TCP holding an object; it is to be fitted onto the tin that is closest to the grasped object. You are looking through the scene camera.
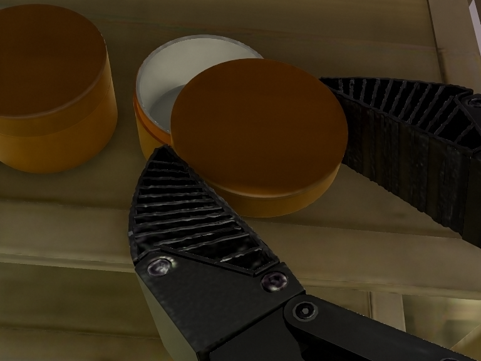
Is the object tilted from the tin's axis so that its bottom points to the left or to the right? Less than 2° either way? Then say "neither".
neither
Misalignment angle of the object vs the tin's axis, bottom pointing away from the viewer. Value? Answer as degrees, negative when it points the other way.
-1
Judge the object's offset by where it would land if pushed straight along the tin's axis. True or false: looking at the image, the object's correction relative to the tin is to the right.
False
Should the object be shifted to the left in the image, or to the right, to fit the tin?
It should be shifted to the left.
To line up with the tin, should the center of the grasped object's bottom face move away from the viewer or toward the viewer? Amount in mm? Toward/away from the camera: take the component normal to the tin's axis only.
28.5 mm away
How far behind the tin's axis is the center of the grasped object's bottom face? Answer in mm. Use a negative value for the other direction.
-28.5
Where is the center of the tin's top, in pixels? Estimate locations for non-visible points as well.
(207, 84)
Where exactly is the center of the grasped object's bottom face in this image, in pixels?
(256, 143)
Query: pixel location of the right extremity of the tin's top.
(279, 91)
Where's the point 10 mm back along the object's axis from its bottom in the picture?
(259, 123)
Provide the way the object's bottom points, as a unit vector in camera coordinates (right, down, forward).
[-0.06, 0.54, 0.84]
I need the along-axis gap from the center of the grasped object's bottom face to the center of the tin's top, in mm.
7.2
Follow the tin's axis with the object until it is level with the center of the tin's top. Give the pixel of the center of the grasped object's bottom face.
(254, 156)
